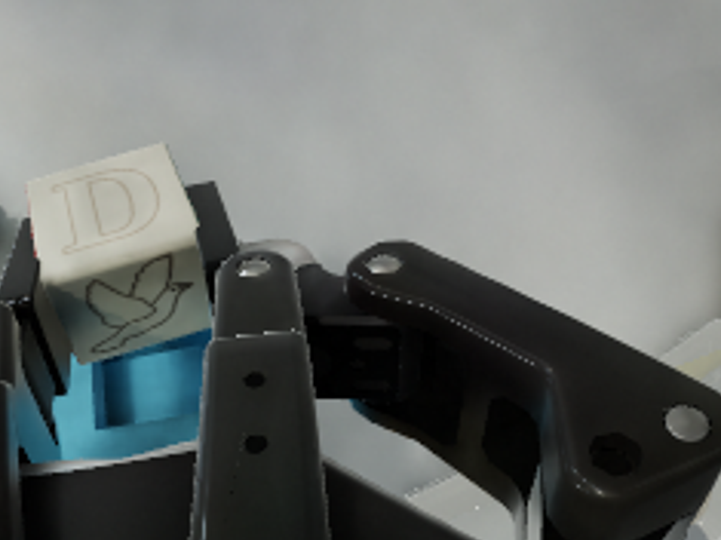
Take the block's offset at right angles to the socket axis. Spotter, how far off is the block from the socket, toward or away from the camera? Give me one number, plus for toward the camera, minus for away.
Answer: -3 mm
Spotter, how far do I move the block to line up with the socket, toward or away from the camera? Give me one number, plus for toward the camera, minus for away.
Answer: +3 mm
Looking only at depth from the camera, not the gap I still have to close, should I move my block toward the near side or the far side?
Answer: Toward the near side.
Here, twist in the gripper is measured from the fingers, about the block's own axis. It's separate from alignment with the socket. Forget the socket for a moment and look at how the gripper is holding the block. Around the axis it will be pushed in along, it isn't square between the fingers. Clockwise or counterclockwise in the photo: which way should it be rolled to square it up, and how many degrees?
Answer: clockwise, 8 degrees
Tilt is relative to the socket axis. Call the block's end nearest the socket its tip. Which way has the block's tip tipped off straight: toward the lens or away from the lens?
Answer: Away from the lens, by 6°.
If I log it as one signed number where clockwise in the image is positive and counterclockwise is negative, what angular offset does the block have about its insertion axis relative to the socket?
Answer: -7°
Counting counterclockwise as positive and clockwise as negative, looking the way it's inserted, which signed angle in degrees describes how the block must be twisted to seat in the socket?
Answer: -7°
